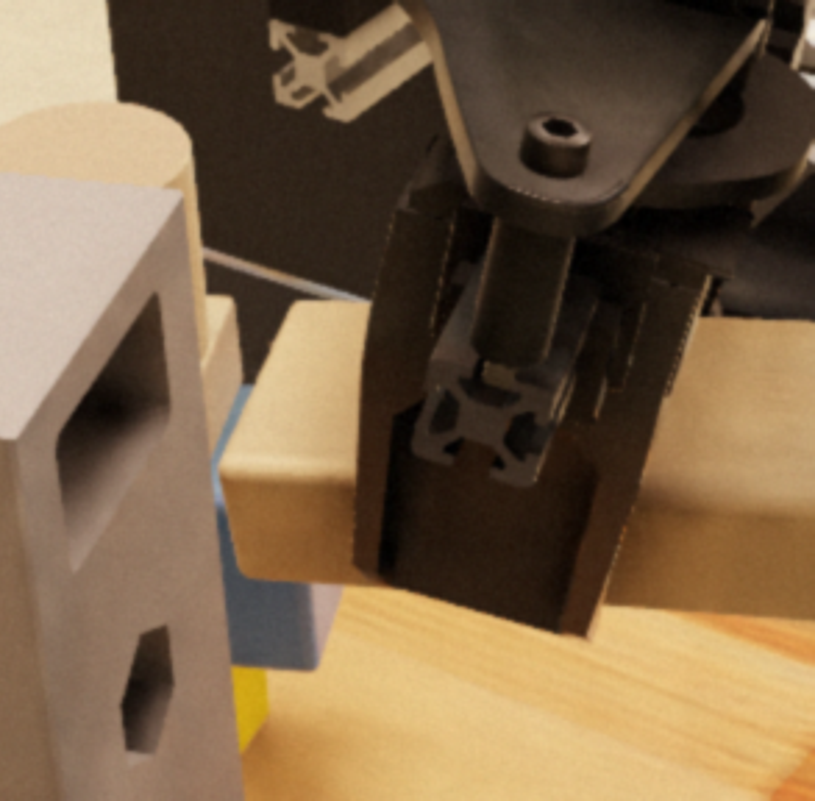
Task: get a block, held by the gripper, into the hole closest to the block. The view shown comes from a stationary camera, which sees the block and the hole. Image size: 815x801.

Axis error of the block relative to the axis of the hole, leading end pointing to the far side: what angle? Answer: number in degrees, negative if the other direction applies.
1
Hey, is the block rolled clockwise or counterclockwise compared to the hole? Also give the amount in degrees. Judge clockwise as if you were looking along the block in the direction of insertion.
counterclockwise, 5°
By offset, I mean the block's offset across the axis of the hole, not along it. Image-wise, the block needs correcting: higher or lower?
Lower
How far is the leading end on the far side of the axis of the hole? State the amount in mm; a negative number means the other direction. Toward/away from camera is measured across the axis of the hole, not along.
-1.5
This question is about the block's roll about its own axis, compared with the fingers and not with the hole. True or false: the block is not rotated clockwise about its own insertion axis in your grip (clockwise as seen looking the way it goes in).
True
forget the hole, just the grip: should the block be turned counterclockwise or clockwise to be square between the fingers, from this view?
clockwise
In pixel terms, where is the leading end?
(263, 435)
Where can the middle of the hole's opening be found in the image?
(116, 429)
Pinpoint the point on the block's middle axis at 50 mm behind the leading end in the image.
(748, 466)
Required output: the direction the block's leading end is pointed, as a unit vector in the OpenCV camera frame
[-0.93, -0.06, 0.36]
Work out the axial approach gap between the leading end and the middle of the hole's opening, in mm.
16.8 mm
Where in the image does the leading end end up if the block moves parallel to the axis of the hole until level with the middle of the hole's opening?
(112, 416)
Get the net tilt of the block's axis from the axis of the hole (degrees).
3°
